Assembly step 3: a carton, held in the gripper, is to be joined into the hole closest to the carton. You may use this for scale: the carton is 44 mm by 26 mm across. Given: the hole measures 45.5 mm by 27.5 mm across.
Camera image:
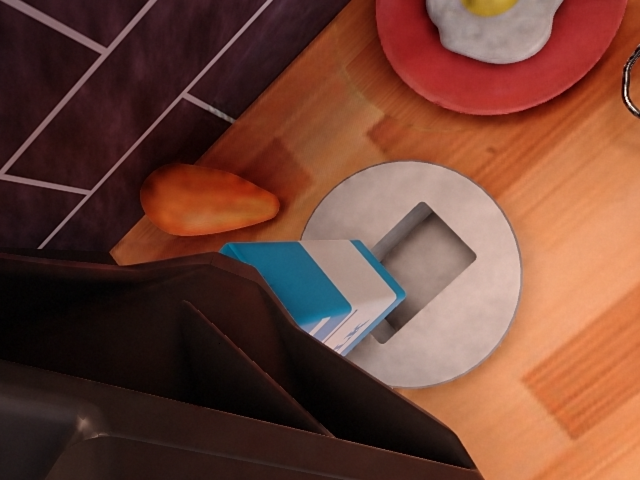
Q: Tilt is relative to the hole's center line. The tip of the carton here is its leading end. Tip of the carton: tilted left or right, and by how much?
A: Right by 11.3°
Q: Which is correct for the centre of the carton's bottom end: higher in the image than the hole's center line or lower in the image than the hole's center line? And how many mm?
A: Lower, 12.1 mm
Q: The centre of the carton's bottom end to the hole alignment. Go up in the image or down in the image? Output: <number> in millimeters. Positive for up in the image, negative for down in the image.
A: 12.1
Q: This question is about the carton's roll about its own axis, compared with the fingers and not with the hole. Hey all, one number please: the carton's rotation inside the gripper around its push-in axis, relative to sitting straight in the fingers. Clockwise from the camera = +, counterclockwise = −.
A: 7.3°
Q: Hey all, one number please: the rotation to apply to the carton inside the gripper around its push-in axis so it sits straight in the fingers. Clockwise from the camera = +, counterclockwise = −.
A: -7.3°
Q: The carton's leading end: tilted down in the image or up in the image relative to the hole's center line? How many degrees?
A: Up, 3.2 degrees
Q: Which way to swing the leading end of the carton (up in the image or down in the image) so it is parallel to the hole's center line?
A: Down
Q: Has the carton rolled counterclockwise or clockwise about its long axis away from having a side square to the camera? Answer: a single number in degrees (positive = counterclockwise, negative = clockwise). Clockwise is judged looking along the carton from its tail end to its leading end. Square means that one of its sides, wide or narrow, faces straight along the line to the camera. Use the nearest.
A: 28.2
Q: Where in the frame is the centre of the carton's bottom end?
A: (341, 308)
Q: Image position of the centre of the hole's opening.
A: (402, 273)
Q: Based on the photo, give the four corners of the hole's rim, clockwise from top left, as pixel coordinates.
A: (330, 288), (422, 199), (479, 256), (381, 346)
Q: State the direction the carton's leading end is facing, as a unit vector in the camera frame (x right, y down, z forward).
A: [0.48, -0.01, 0.88]
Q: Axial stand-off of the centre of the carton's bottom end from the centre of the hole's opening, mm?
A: Hard to tell when looking along the axis: about 0 to 16 mm. A look from the side would settle it.
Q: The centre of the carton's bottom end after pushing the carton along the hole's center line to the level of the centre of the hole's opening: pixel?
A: (346, 307)
